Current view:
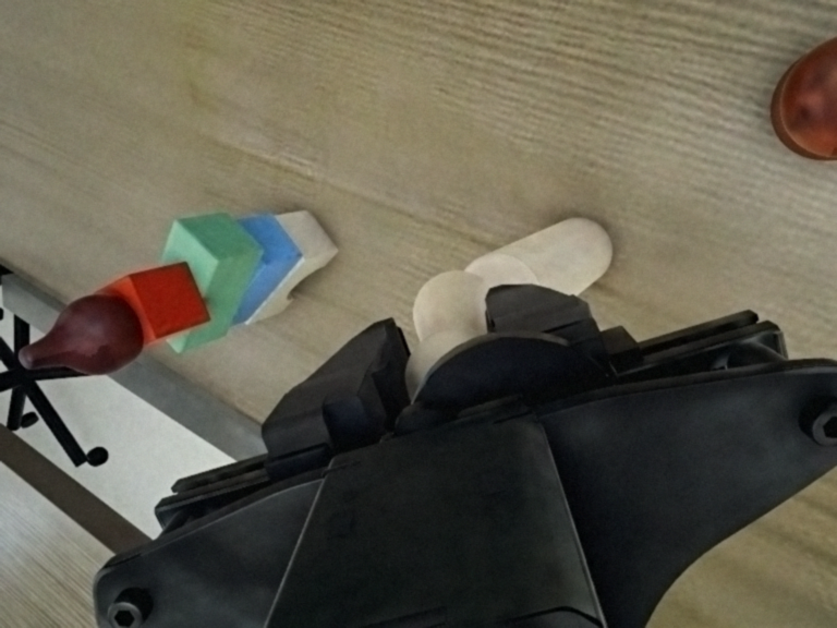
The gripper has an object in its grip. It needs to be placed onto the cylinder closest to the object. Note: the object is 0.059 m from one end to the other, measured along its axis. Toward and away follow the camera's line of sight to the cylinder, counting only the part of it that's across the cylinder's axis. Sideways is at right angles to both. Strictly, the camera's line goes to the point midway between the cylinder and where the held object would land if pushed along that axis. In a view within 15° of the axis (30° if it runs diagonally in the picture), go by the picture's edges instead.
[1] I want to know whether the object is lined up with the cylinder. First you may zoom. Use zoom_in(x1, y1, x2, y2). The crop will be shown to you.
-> zoom_in(330, 90, 620, 380)
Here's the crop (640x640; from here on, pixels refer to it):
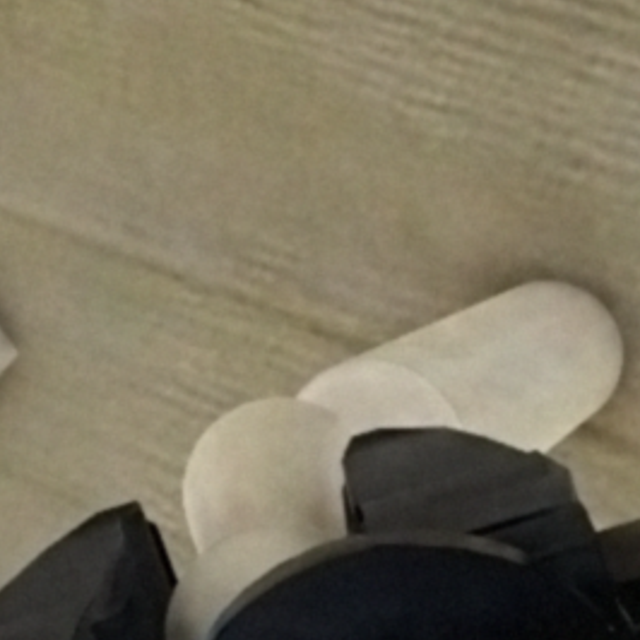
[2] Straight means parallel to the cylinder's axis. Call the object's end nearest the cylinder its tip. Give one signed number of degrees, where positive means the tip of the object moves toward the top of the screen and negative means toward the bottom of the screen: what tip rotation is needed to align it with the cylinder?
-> -14
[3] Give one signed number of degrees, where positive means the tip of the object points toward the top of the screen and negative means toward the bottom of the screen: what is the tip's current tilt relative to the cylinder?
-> 14
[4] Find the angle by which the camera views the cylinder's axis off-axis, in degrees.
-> 27
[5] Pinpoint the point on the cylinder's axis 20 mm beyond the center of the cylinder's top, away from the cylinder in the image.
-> [308, 498]
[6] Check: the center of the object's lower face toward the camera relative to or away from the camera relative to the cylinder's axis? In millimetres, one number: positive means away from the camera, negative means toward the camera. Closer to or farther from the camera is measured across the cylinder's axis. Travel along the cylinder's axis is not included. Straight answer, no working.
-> -2.3
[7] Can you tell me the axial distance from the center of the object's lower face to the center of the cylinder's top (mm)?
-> 29.0
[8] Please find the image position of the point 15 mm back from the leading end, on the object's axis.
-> [280, 526]
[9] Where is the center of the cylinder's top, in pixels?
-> [368, 462]
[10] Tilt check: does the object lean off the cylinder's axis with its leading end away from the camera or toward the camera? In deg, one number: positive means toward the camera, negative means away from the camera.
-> -23
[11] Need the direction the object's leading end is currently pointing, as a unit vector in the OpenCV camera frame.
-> [0.06, -0.27, 0.96]
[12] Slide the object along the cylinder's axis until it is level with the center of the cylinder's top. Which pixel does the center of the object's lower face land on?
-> [371, 439]
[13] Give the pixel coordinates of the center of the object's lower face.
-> [280, 491]
